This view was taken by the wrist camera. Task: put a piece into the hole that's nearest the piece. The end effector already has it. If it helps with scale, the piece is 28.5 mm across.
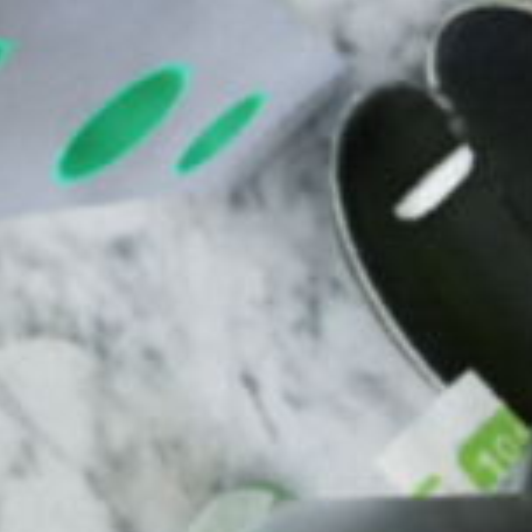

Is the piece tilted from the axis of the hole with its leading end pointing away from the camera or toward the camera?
away
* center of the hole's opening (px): [123, 125]
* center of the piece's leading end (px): [421, 415]
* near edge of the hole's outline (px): [104, 106]
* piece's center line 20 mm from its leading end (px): [487, 484]
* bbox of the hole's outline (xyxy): [59, 69, 182, 178]
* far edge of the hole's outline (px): [138, 140]
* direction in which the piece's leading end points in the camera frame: [-0.69, -0.72, 0.08]
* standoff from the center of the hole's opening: 82.8 mm
